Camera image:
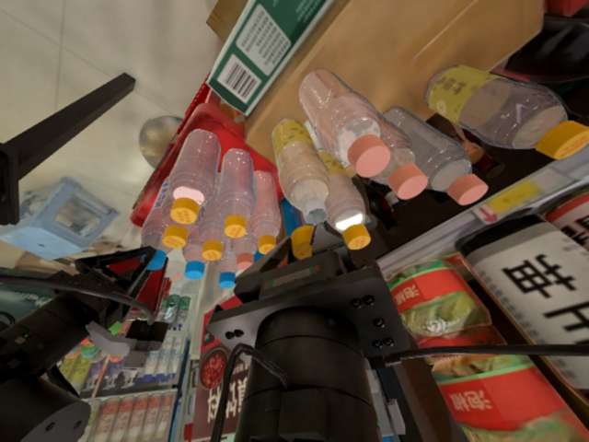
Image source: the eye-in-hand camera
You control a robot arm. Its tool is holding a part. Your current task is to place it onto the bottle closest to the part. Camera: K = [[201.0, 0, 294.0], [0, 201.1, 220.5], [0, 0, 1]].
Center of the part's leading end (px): (306, 236)
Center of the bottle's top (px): (316, 217)
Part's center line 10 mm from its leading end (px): (308, 244)
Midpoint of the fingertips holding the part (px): (307, 236)
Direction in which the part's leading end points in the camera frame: [-0.06, -0.70, 0.71]
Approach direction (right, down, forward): [-0.16, -0.73, 0.66]
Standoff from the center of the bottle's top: 20.0 mm
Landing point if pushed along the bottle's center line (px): (303, 221)
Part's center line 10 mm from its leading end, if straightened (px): (309, 244)
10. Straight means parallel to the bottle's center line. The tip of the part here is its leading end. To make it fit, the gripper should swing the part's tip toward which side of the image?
Left
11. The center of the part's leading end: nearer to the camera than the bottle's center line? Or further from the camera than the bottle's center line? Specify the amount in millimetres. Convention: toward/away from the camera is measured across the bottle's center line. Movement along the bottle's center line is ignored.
0.9 mm further
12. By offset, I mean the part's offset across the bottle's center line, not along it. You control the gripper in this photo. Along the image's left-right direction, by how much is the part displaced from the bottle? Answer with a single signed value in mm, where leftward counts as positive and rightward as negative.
+14.4 mm
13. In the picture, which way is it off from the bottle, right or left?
left
